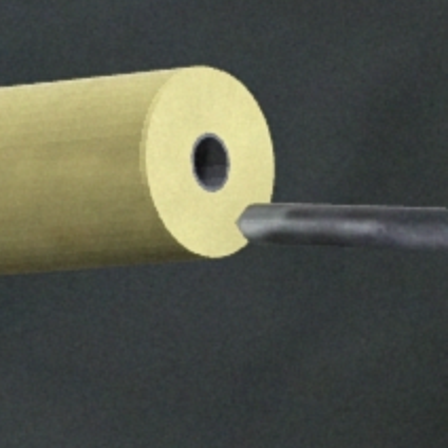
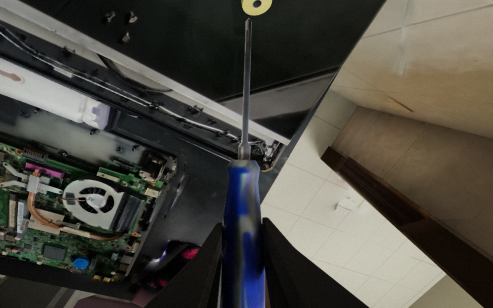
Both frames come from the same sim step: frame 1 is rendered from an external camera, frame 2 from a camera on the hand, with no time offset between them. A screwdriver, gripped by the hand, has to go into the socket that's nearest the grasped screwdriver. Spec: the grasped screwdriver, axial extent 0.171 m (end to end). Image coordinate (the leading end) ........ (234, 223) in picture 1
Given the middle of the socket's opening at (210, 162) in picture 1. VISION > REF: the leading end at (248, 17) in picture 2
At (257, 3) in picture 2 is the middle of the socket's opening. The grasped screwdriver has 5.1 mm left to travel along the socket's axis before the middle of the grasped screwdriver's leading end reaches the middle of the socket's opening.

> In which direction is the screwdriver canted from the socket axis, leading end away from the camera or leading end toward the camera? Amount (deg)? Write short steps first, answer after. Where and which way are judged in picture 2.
If it were straight, the screwdriver would be seen about 52° from end-on
It's seen about 50° from end-on
Its rear end leans 52 - 50 = 2° toward the camera, so its leading end points away from the camera
So: Away, 2°
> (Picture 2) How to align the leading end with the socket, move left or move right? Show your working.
Leading end at (248, 17), socket at (257, 3)
Gap along the axis ≈ 5.1 mm
Pushed straight in, it lands at (247, 9)
Its miss has a component of 10.3 px left
Scale that way ≈ 1.71 px/mm
Offset = 10.3 / 1.71 = 6.0 mm
So: Right
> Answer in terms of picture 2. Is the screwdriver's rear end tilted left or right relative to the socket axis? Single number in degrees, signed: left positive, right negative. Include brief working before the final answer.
Leading end at (248, 17)
50 mm back along its center line: (246, 98)
If it were straight, that would be at (260, 98)
The difference has a component of 13.2 px left
At about 1.72 px/mm, that's 13.2 / 1.72 = 7.7 mm
Its rear end leans asin(7.7 / 50) = 9° that way, so its leading end points right
So: +9
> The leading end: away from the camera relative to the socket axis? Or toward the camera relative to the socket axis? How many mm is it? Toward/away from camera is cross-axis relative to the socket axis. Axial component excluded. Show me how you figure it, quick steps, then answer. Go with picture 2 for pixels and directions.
Picture 2: leading end at (248, 17), socket at (257, 3)
Picture 1: leading end at (234, 223), socket at (210, 162)
Let g be the gap along the axis, d the offset away from picture 2's camera, and s the offset to the right in picture 2
s ≈ -6.0 mm
In picture 2 it looks 5.3 mm out along the axis: 0.77 g + 0.64 d + 0.02 s = 5.3
In picture 1 it looks 5.7 mm across the axis (down is positive): 0.77 d - 0.64 s = 5.7
Solving: g = 5.0 mm, d = 2.4 mm
So: Away, 2.4 mm
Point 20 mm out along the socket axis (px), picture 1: (375, 147)
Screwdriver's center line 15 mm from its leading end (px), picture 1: (342, 225)
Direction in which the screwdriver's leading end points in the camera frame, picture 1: [-0.56, -0.02, 0.83]
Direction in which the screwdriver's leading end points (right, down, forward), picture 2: [0.02, -1.00, 0.09]
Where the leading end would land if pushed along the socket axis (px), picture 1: (193, 226)
